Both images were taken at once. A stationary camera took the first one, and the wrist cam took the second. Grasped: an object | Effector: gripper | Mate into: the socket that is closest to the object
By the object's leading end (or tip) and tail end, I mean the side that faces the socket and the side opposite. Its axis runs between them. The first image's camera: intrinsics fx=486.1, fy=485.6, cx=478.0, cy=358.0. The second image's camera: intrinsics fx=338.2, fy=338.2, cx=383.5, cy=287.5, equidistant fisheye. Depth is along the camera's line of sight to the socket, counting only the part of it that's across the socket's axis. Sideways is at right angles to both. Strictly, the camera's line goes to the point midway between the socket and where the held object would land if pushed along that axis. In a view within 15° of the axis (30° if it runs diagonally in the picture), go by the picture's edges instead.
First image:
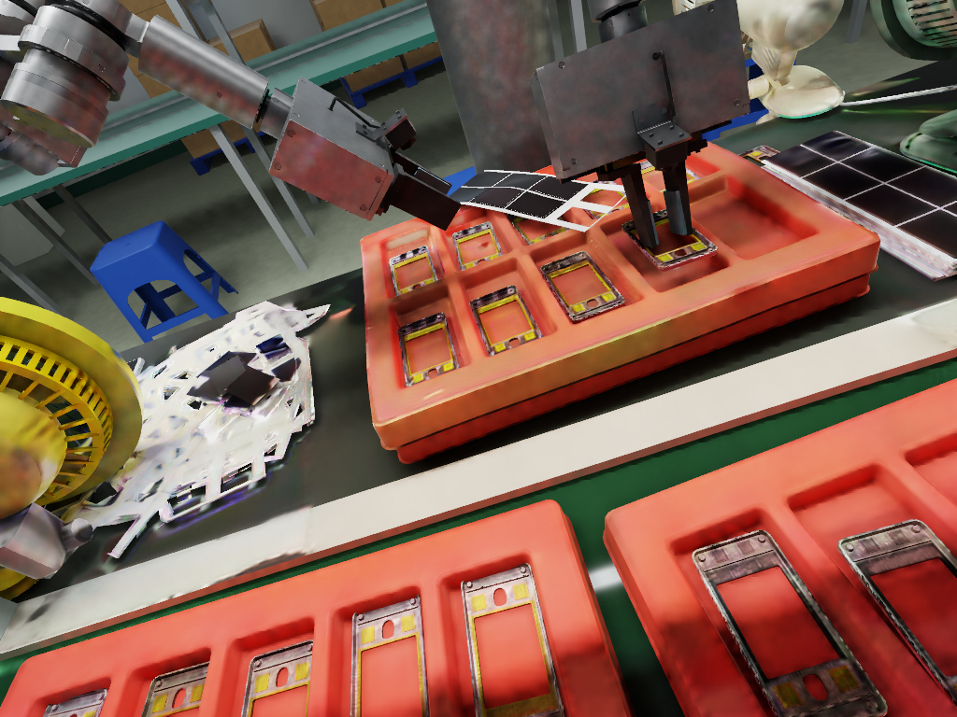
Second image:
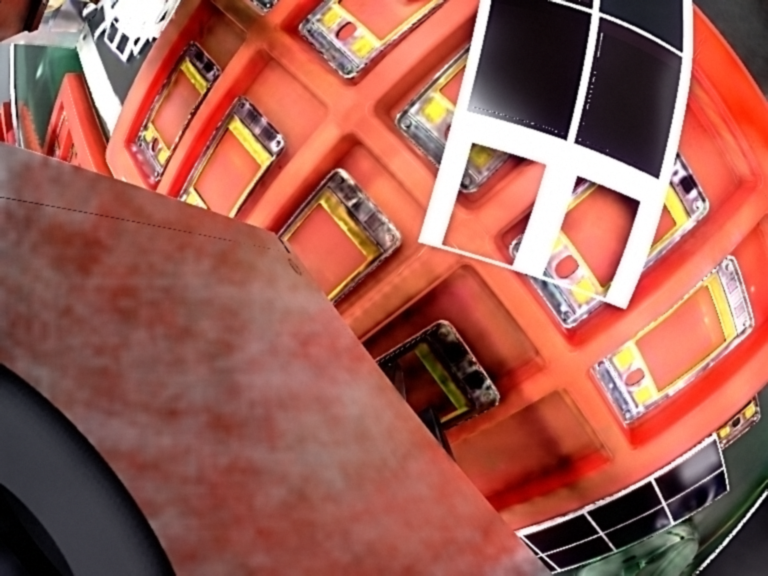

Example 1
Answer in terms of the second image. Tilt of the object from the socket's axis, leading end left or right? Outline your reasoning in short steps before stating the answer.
Leading end at [393, 403]
10 mm back along its center line: [388, 414]
If it were straight, that would be at [387, 415]
The difference has a component of 0.7 px right
At about 2.1 px/mm, that's 0.7 / 2.1 = 0.3 mm
Its tail end leans asin(0.3 / 10) = 2° that way, so its leading end points left
Answer: left
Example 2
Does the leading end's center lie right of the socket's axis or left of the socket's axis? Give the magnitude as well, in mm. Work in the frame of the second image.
1.0 mm left
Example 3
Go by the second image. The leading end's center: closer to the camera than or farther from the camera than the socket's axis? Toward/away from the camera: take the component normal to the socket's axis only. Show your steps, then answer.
The second image: leading end at [393, 403], socket at [405, 384]
The first image: leading end at [665, 240], socket at [657, 242]
Let g be the gap along the axis, d the offset away from the second image's camera, and s the offset to the right in the second image
s ≈ -1.0 mm
In the second image it looks 11.0 mm out along the axis: 0.59 g + 0.81 d = 11.0
In the first image it looks 1.5 mm out along the axis: 0.83 g - 0.34 d + 0.44 s = 1.5
Solving: g = 6.1 mm, d = 9.1 mm
Answer: farther
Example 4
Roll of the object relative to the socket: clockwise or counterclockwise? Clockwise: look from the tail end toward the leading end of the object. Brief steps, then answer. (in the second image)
Across its leading end, its midline runs from [364, 365] to [421, 437]
Matched to the socket, that would run from [361, 367] to [424, 435]
So it's rolled about 5° clockwise
Answer: clockwise
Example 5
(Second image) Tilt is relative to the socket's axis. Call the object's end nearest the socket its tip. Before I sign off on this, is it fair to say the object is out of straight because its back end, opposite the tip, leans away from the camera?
No
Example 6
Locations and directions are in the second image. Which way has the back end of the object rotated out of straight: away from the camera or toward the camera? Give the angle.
Toward the camera, 5°
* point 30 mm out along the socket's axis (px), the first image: [656, 213]
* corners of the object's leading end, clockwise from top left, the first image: [620, 228], [669, 212], [720, 254], [661, 273]
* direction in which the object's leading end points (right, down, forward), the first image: [0.30, 0.74, 0.60]
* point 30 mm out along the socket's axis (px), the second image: [386, 421]
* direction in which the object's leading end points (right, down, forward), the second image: [0.26, -0.22, 0.94]
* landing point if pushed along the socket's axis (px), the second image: [397, 396]
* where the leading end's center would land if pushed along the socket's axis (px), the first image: [665, 246]
